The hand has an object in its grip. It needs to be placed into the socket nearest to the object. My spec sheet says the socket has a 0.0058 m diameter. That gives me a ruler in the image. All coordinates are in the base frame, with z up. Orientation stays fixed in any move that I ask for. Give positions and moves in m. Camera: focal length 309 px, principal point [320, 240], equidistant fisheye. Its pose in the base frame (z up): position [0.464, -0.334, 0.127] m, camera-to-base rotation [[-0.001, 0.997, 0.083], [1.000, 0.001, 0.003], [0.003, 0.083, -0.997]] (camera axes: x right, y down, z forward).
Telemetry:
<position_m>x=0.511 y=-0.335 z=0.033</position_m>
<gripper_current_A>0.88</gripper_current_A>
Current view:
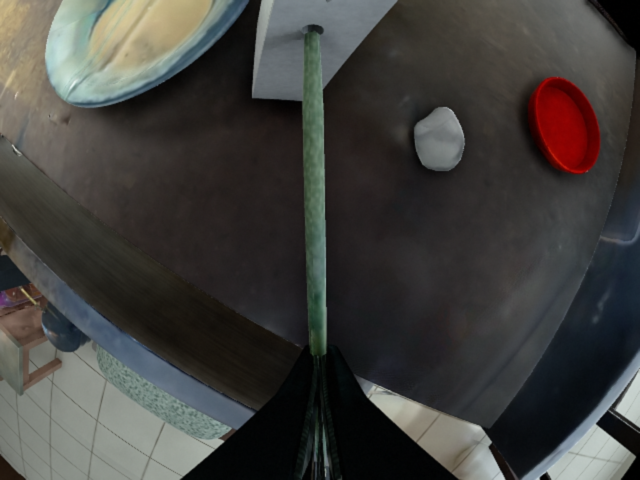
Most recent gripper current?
0.88 A

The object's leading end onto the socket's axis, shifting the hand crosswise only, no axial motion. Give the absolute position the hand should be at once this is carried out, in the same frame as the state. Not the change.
x=0.511 y=-0.335 z=0.033

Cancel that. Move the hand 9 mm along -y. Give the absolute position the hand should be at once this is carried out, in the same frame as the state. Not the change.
x=0.511 y=-0.344 z=0.033
